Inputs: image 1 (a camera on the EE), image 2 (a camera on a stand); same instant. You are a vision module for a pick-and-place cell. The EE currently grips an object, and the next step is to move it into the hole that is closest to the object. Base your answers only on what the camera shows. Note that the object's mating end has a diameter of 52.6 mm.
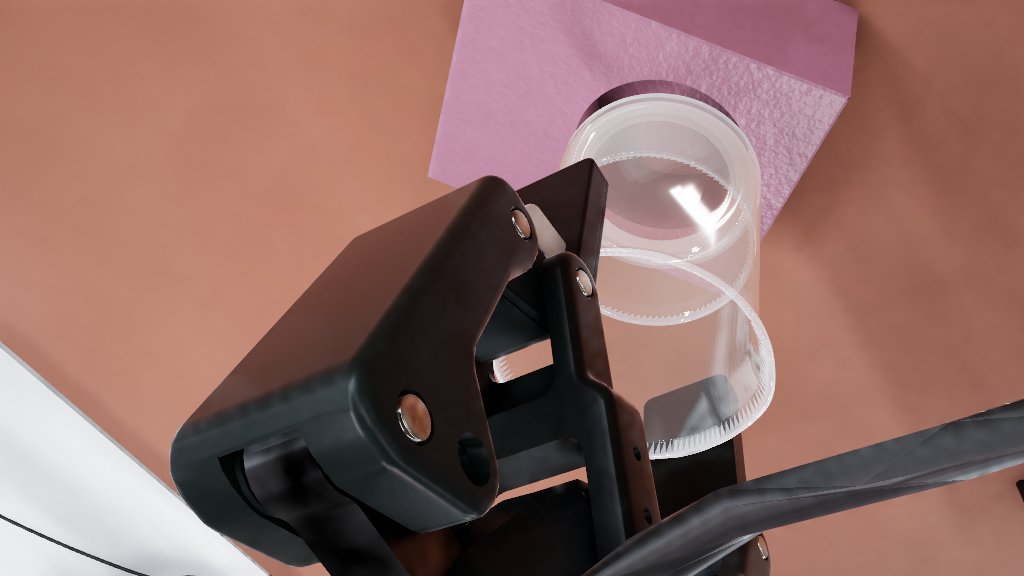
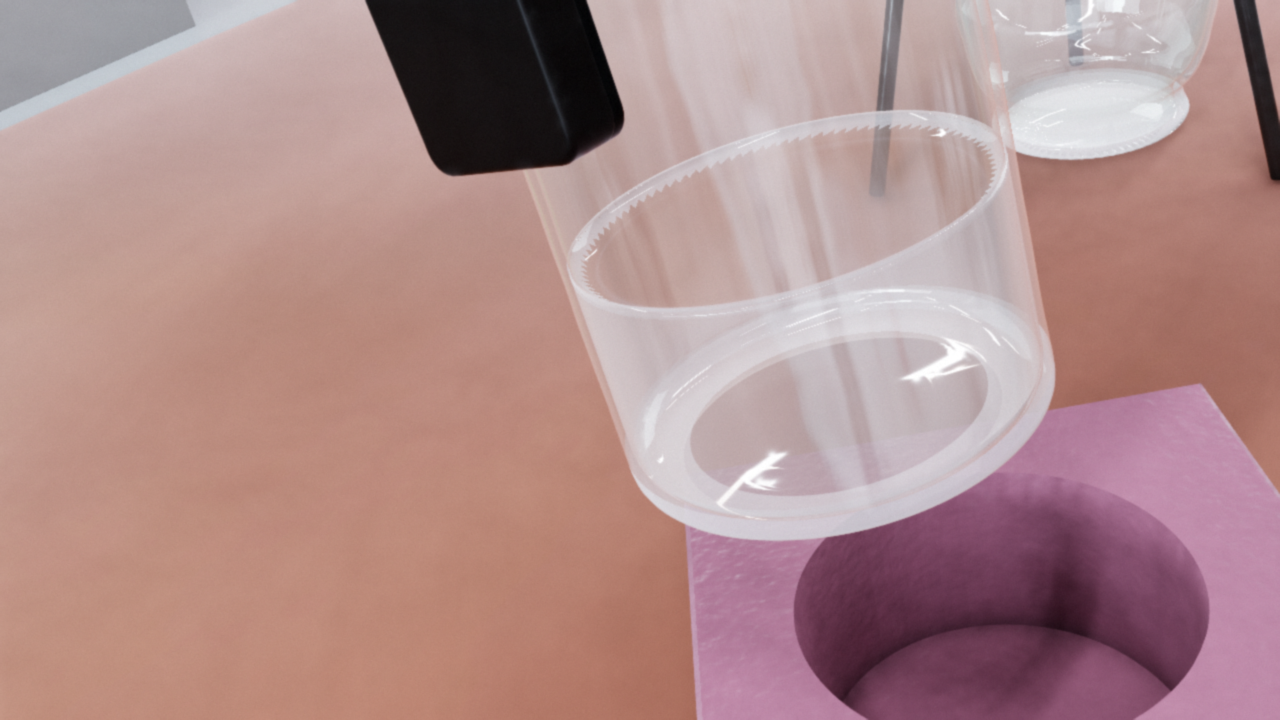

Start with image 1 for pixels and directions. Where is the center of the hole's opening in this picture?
[658, 159]

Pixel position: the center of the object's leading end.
[659, 179]

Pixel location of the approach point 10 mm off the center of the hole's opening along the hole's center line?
[652, 177]

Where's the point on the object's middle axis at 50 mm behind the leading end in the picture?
[637, 298]

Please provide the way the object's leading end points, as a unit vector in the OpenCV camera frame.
[0.22, -0.62, 0.75]

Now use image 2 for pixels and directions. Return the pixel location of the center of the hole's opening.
[992, 594]

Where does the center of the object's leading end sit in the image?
[838, 418]

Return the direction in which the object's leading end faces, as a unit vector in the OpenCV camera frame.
[0.29, 0.86, 0.43]

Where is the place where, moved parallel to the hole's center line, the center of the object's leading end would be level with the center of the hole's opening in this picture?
[869, 610]

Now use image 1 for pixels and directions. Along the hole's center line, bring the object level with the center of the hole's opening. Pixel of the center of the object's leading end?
[680, 117]

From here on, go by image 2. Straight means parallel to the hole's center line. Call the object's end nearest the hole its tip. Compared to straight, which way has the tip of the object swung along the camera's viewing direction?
Toward the camera

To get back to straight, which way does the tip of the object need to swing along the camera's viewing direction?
Away from the camera

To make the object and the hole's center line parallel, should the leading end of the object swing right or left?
Left

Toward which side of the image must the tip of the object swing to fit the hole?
Left

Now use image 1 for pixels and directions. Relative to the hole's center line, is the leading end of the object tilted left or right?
Left

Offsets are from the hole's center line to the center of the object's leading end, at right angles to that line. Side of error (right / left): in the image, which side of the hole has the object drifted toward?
Right

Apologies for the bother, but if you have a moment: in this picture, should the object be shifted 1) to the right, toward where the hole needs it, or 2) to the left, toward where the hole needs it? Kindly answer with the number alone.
2
